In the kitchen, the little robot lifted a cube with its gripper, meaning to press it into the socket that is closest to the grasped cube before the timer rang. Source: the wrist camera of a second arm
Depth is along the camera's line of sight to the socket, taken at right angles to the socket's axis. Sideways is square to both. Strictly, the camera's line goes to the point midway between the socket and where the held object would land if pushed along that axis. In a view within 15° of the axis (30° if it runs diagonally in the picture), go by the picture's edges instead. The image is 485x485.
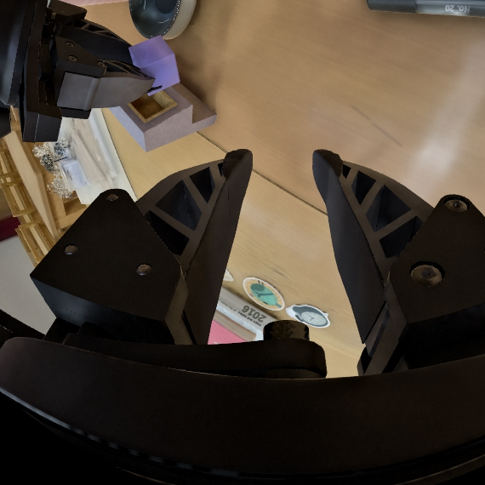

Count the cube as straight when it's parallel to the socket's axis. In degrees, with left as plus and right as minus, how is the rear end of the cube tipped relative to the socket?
+10°

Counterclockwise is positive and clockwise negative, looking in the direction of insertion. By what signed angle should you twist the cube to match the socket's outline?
+13°

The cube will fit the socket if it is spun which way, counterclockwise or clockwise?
counterclockwise

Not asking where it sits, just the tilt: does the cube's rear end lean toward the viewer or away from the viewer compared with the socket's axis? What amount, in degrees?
2° toward

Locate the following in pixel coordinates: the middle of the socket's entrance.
[149, 101]

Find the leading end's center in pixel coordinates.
[157, 78]

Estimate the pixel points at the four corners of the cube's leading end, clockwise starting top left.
[136, 74], [166, 61], [180, 82], [148, 96]

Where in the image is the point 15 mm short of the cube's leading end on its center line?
[154, 64]

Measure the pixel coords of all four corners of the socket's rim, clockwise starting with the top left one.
[125, 97], [152, 84], [173, 104], [145, 119]

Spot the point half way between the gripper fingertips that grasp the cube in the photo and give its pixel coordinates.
[158, 67]

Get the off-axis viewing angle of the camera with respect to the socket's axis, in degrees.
46

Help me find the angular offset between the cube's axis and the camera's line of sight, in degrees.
49

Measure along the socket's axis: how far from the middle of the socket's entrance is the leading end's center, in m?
0.028 m

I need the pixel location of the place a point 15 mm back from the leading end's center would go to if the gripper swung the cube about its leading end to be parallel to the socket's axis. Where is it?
[157, 63]

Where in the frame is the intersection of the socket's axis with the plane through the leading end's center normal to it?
[147, 76]
